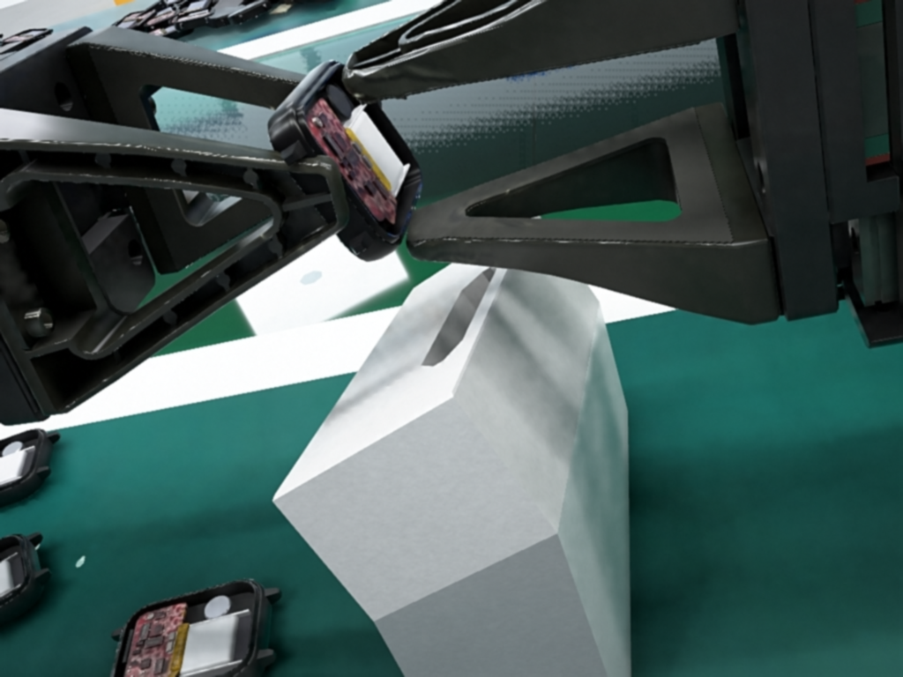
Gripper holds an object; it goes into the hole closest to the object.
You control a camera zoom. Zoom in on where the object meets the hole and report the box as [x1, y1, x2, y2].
[200, 30, 660, 490]
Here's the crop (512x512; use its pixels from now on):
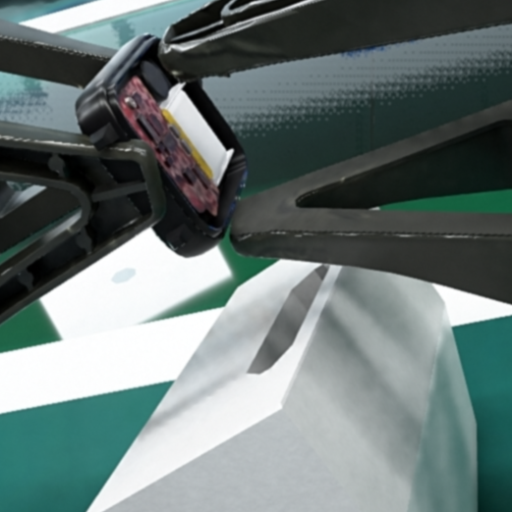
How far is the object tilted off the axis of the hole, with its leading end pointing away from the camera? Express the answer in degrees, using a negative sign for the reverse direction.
9
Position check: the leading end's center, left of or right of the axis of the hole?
right
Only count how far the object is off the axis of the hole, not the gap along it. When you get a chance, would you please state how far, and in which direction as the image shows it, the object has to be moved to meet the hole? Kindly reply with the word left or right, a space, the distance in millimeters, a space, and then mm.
left 0.7 mm
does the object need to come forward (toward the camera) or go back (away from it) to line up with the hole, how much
back, 2.5 mm
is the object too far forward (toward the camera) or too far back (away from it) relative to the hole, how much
too far forward, 2.5 mm
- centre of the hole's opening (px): [291, 314]
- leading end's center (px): [223, 217]
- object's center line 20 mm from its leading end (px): [164, 137]
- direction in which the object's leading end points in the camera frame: [0.56, 0.74, 0.37]
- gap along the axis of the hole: 25.4 mm
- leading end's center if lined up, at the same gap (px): [219, 218]
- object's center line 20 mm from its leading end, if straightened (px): [163, 136]
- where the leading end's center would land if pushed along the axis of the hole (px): [295, 314]
